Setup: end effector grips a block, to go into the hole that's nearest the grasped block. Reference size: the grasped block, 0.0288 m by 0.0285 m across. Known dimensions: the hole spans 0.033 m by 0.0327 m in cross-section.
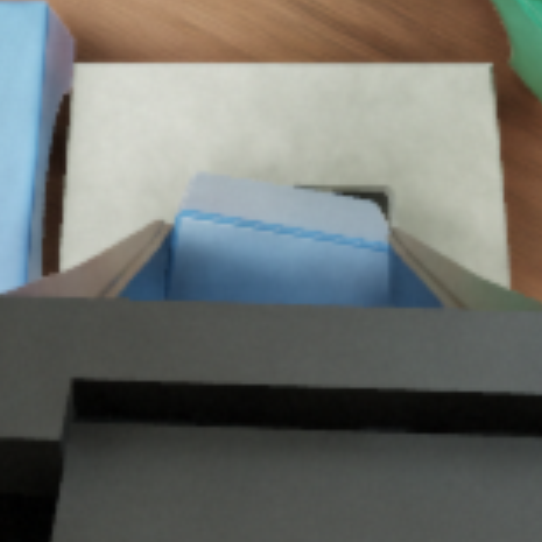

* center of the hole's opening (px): (291, 298)
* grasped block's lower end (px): (271, 283)
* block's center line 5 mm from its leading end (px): (271, 293)
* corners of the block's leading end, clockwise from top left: (191, 168), (381, 200), (353, 402), (159, 368)
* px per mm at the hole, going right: 6.6
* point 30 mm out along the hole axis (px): (296, 297)
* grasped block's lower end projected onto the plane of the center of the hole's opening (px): (270, 284)
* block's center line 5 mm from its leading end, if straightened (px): (271, 283)

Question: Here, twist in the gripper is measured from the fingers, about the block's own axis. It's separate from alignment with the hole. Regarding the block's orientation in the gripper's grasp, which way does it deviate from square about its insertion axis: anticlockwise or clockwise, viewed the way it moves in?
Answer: Clockwise

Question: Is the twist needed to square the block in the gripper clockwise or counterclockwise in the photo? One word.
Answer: counterclockwise

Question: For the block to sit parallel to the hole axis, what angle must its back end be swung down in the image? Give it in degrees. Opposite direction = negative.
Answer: -15

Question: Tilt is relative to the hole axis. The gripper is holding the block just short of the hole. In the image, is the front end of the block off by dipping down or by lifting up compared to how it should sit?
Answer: up

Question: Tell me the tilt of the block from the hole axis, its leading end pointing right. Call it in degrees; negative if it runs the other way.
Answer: 0

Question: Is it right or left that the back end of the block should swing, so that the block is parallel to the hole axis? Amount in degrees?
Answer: 0°

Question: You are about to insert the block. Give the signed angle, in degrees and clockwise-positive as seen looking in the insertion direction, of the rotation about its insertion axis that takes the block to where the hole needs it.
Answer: -9°

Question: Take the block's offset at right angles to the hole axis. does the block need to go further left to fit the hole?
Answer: no

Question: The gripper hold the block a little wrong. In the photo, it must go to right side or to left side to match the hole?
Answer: Right side

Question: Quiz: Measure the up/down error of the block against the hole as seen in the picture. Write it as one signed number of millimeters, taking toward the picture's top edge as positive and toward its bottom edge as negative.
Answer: +2.0 mm
